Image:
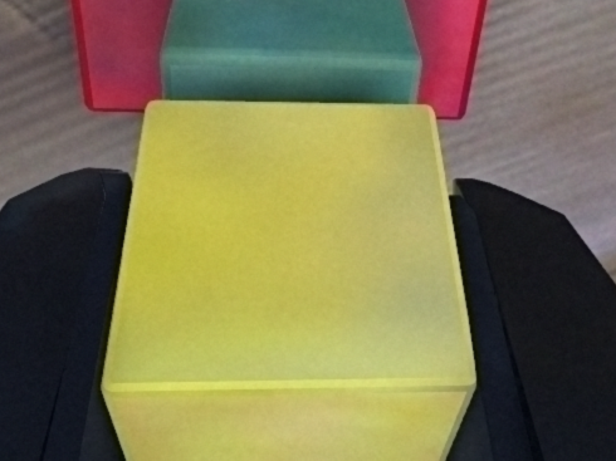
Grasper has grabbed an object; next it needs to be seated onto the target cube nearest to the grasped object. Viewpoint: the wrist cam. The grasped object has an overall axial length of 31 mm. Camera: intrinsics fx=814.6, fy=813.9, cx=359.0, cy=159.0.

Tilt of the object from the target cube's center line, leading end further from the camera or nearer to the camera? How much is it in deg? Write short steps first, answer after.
If it were straight, the object would be seen about 39° from end-on
It's seen about 51° from end-on
Its rear end leans 51 - 39 = 12° further from the camera, so its leading end points nearer to the camera
Answer: 12° nearer
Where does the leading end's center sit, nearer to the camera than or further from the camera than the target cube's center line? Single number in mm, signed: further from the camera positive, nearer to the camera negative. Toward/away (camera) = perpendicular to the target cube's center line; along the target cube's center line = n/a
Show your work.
Leading end at [290, 189], target cube at [290, 163]
Gap along the axis ≈ 5.9 mm
Pushed straight on, it lands at [289, 158]
Its miss has a component of 4.4 px nearer to the camera
Scale that way ≈ 6.75 px/mm
Offset = 4.4 / 6.75 = 0.7 mm
Answer: -0.7
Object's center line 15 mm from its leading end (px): [290, 305]
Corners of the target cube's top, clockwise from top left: [156, 51], [425, 58], [398, 253], [173, 253]
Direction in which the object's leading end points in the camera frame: [-0.06, -0.76, 0.65]
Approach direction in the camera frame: [-0.08, -0.60, 0.80]
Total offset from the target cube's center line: 0.7 mm
